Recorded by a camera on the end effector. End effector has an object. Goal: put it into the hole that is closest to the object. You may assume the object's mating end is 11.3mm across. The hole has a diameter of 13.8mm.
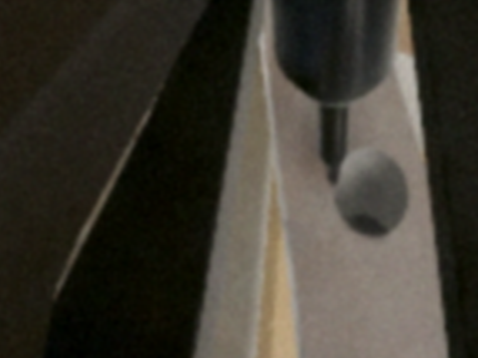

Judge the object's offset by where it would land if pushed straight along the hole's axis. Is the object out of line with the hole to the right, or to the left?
left
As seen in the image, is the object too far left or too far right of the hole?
Too far left
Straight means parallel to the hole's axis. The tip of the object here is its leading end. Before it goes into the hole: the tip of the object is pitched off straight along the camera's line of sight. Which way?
Toward the lens
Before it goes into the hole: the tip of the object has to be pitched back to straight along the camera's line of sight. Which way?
Away from the lens
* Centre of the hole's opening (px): (370, 189)
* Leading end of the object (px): (332, 183)
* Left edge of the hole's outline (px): (332, 183)
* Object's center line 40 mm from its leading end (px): (335, 30)
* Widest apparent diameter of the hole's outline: 90 px
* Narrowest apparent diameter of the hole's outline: 75 px
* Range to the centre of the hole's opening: 13.1 cm
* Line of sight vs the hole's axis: 21°
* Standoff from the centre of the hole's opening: 2.0 mm
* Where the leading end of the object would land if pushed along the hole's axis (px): (332, 188)
